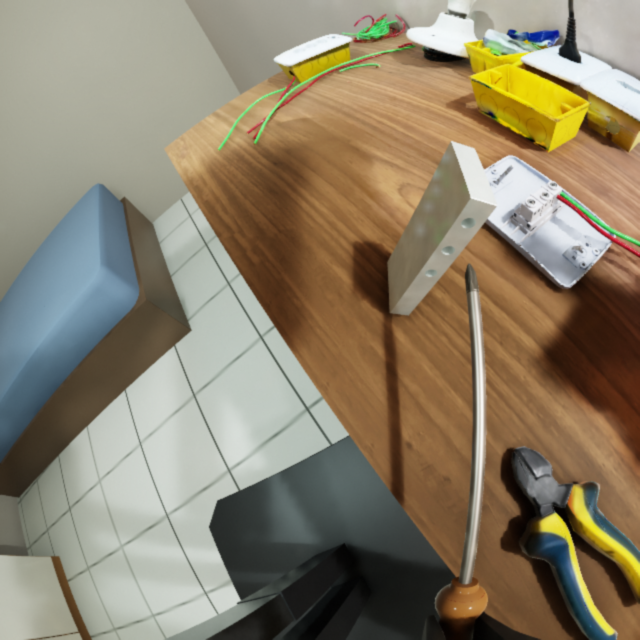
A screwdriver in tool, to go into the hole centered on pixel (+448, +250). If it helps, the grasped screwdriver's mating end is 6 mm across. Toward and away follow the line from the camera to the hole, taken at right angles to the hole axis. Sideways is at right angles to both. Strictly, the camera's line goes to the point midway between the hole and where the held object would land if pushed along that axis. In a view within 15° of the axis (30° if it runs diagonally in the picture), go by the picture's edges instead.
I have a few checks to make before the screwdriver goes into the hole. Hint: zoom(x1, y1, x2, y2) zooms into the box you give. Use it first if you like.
zoom(410, 230, 520, 340)
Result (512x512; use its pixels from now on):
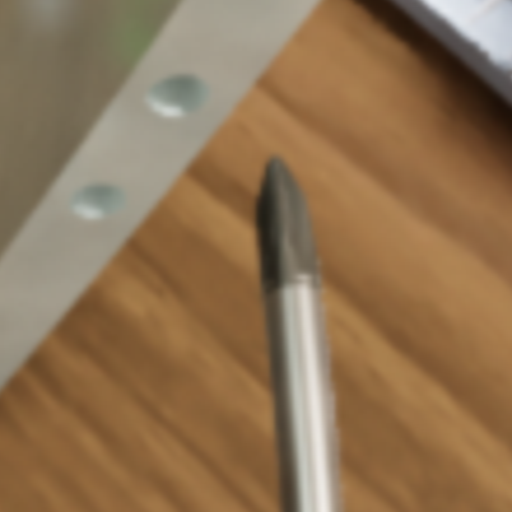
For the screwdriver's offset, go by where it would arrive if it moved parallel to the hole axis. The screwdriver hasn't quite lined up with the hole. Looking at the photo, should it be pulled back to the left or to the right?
It should be pulled back to the left.
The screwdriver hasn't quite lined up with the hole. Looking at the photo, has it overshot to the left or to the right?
It has overshot to the right.
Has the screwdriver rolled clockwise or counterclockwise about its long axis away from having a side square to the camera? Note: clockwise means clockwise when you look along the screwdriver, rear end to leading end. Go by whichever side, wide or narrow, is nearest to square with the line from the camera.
Clockwise
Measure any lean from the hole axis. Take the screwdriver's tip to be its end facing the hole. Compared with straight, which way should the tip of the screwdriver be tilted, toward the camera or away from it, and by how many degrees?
Away from the camera, 8°
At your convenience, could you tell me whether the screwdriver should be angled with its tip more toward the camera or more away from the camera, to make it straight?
Away
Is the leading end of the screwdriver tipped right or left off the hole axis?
Right
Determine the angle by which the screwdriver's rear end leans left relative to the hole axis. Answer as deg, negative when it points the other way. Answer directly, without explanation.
3
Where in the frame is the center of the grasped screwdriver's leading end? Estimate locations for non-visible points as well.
(274, 157)
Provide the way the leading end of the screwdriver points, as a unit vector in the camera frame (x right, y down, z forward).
[0.05, -0.96, 0.29]
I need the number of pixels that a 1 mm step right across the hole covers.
9.3
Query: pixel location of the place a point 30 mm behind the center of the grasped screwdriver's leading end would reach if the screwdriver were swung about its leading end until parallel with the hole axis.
(322, 429)
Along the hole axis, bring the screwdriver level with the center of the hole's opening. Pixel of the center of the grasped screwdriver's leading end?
(257, 77)
